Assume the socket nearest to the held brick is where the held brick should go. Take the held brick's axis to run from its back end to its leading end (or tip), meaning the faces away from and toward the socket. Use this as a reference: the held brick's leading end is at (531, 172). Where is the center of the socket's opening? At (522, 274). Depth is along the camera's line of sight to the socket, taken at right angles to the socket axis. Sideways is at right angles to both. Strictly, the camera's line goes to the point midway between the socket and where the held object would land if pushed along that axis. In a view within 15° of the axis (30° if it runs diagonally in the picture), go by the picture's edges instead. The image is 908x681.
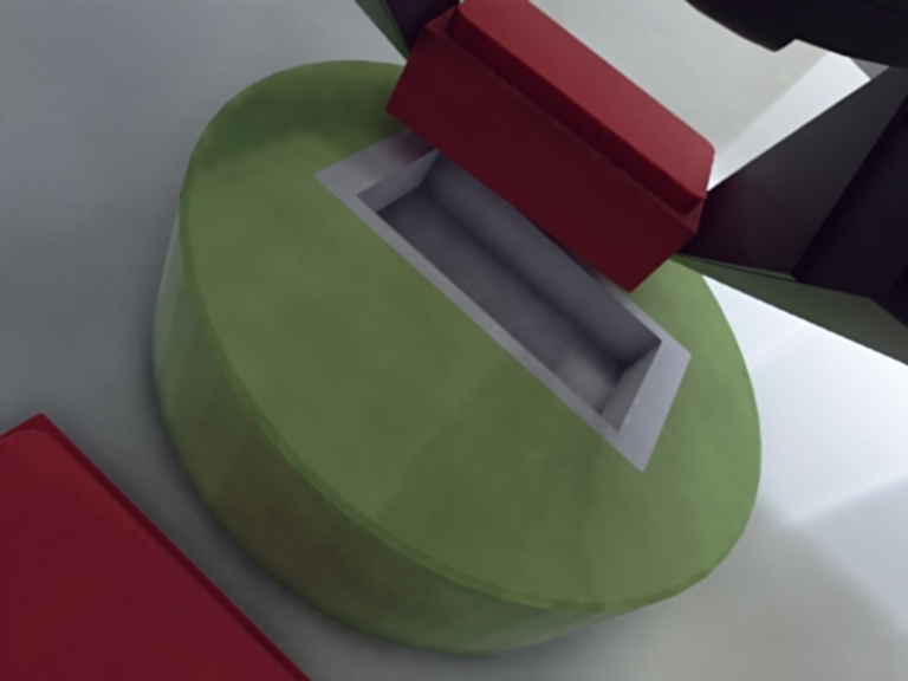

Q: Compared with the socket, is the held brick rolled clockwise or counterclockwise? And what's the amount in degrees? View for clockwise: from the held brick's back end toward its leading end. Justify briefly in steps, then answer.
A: Across its leading end, its midline runs from (416, 85) to (642, 256)
Matched to the socket, that would run from (426, 79) to (638, 266)
So it's rolled about 8° counterclockwise
=> 8 deg counterclockwise

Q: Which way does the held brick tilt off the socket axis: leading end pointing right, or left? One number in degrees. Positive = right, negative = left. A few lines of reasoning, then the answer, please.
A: Leading end at (531, 172)
20 mm back along its center line: (584, 99)
If it were straight, that would be at (586, 99)
The difference has a component of 0.8 px left
At about 4.97 px/mm, that's 0.8 / 4.97 = 0.2 mm
Its back end leans asin(0.2 / 20) = 1° that way, so its leading end points right
=> +1

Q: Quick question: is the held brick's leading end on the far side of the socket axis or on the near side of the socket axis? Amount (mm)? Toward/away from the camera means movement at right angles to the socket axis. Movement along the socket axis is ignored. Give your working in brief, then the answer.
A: Leading end at (531, 172), socket at (522, 274)
Gap along the axis ≈ 4.5 mm
Pushed straight in, it lands at (520, 186)
Its miss has a component of 66.8 px to the far side
Scale that way ≈ 2.58 px/mm
Offset = 66.8 / 2.58 = 25.9 mm
=> 25.9 mm to the far side

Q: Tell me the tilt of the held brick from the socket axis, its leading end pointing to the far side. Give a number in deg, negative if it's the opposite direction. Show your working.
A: If it were straight, the held brick would be seen about 61° from end-on
It's seen about 61° from end-on
Its back end leans 61 - 61 = 0°
=> 0
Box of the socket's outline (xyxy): [355, 144, 662, 432]
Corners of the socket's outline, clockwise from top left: (355, 195), (443, 144), (662, 340), (618, 432)
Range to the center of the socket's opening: 12.6 cm
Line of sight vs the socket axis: 54 deg
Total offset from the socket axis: 28.6 mm
